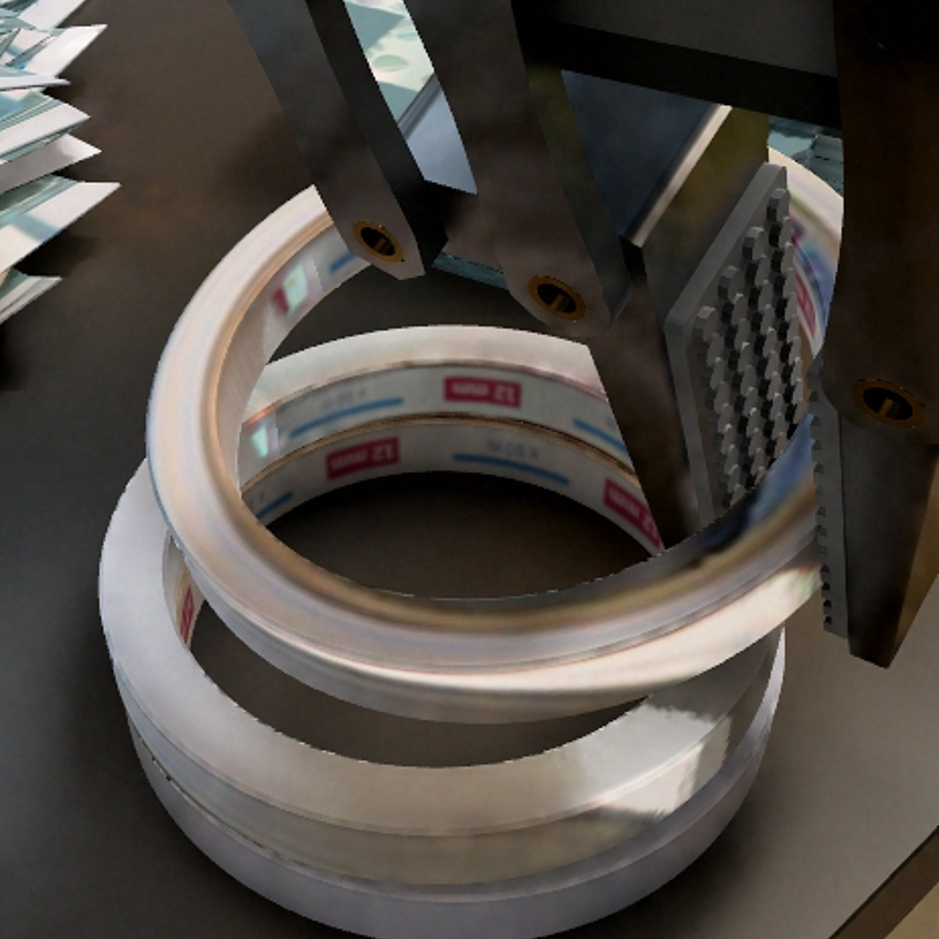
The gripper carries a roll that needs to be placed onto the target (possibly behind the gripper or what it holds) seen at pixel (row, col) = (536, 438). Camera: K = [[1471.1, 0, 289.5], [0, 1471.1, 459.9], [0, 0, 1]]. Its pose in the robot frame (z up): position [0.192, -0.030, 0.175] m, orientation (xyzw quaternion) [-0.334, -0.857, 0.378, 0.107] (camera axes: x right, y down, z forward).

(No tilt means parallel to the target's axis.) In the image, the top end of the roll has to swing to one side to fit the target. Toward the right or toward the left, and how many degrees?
Toward the right, 9°
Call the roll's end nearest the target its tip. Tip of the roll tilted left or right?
Right
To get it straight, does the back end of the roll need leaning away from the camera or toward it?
Away from the camera
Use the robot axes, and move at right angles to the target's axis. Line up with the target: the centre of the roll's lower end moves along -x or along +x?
+x
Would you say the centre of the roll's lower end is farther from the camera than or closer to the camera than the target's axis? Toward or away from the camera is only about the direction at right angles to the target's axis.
farther
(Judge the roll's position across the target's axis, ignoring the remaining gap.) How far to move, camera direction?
5.6 mm toward the camera.
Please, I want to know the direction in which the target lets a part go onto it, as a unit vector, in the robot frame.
[0.00, 0.00, -1.00]
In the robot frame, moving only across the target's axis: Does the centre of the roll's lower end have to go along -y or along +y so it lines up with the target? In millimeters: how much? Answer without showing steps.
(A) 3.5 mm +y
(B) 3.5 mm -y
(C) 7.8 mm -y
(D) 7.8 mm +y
B
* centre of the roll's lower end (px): [515, 408]
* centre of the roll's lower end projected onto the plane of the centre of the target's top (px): [510, 509]
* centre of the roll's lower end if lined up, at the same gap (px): [438, 435]
